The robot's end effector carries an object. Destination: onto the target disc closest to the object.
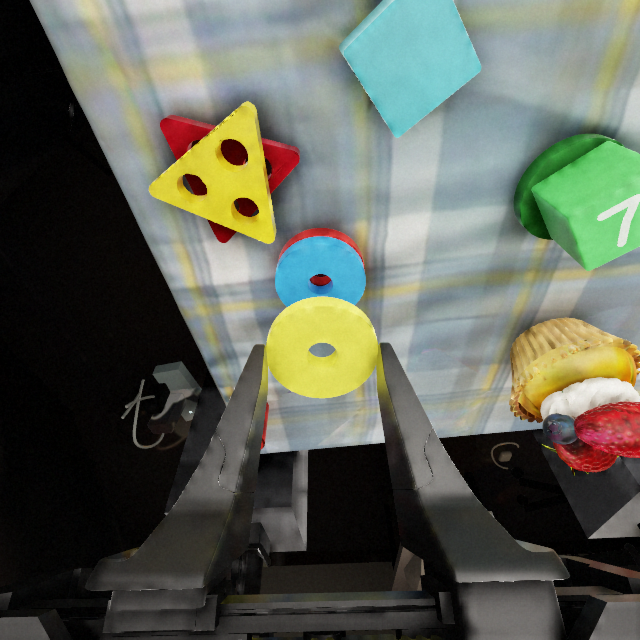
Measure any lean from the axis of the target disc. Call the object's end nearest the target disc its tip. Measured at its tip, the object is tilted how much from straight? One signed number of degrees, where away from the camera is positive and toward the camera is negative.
+10.8°
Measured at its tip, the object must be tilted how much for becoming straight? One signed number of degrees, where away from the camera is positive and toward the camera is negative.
-10.8°
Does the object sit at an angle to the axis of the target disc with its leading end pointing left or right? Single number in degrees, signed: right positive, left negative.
-0.4
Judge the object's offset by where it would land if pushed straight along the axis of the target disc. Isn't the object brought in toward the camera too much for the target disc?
No
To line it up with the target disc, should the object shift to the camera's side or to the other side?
the camera's side
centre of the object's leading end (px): (321, 344)
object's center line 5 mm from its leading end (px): (322, 351)
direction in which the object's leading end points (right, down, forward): [-0.01, -0.50, 0.87]
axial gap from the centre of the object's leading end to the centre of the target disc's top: 38.3 mm
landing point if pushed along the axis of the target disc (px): (320, 289)
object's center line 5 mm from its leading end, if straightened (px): (322, 353)
